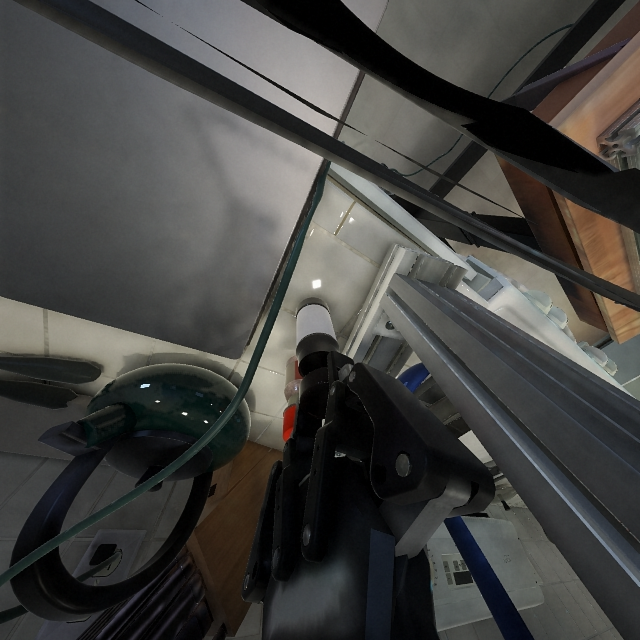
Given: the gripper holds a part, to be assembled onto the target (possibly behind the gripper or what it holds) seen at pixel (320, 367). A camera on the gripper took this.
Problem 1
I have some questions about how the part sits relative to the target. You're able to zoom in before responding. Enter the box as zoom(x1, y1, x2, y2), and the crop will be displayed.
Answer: zoom(270, 330, 370, 430)
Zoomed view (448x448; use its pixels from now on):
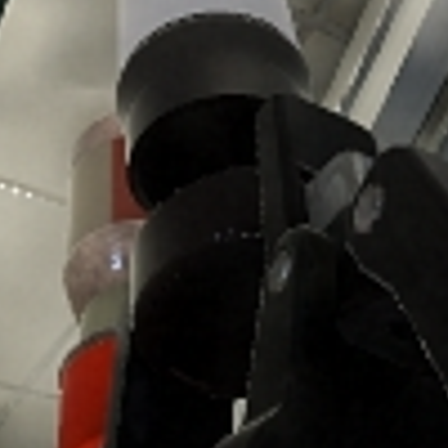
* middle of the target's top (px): [224, 169]
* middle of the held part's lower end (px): [256, 255]
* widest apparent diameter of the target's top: 196 px
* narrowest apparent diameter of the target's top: 140 px
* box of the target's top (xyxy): [126, 94, 321, 235]
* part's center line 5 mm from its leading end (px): [259, 277]
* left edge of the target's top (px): [126, 185]
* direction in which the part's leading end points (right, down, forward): [-0.10, -0.51, 0.85]
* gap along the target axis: 23.7 mm
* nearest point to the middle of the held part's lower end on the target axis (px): [238, 264]
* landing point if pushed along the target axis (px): [240, 160]

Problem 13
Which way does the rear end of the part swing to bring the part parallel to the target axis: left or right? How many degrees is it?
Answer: 0 degrees

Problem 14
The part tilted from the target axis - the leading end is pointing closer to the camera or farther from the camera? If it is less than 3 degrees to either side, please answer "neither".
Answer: neither

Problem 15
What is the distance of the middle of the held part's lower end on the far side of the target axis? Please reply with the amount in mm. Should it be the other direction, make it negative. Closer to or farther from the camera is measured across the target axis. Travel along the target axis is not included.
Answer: -1.8

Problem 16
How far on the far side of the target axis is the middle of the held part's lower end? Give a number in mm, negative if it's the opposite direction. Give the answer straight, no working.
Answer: -1.8

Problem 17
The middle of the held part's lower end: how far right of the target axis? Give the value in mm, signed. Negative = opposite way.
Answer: 3.4

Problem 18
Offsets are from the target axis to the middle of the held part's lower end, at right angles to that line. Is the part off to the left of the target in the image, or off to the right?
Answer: It's off to the right.
